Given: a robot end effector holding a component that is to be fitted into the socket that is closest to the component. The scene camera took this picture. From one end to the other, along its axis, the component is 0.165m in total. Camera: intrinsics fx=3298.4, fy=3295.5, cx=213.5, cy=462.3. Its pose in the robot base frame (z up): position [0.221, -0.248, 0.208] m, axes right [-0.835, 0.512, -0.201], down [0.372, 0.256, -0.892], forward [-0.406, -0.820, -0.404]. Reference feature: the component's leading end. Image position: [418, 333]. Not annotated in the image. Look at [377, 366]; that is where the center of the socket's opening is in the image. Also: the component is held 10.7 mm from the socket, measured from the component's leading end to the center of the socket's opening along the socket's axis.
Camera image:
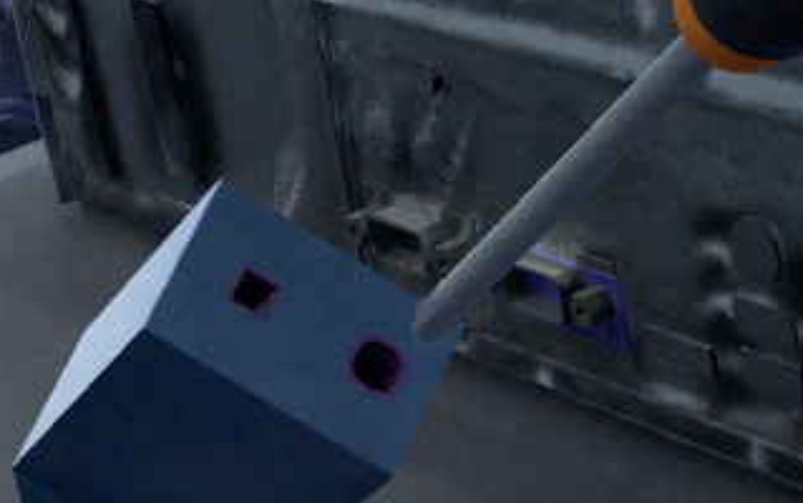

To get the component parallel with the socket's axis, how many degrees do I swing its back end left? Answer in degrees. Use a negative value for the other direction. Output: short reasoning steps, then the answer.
Leading end at [418, 333]
50 mm back along its center line: [597, 151]
If it were straight, that would be at [611, 169]
The difference has a component of 13.2 px left
At about 9.57 px/mm, that's 13.2 / 9.57 = 1.4 mm
Its back end leans asin(1.4 / 50) = 2° that way, so its leading end points right
So: -2
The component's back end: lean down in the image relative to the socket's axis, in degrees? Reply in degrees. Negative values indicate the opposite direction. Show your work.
Leading end at [418, 333]
50 mm back along its center line: [597, 151]
If it were straight, that would be at [611, 169]
The difference has a component of 16.2 px up in the image
At about 9.64 px/mm, that's 16.2 / 9.64 = 1.7 mm
Its back end leans asin(1.7 / 50) = 2° that way, so its leading end points down in the image
So: -2
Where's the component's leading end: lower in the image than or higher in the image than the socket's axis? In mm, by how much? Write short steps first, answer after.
Leading end at [418, 333], socket at [377, 366]
Gap along the axis ≈ 10.7 mm
Pushed straight in, it lands at [383, 363]
Its miss has a component of 3.4 px up in the image
Scale that way ≈ 8.38 px/mm
Offset = 3.4 / 8.38 = 0.4 mm
So: higher, 0.4 mm
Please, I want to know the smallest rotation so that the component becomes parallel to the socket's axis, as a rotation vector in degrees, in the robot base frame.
[-2, 0, 0]
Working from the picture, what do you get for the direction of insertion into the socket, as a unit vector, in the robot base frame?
[0.00, -0.83, -0.55]
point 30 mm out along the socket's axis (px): [481, 278]
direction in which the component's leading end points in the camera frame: [-0.29, 0.32, 0.90]
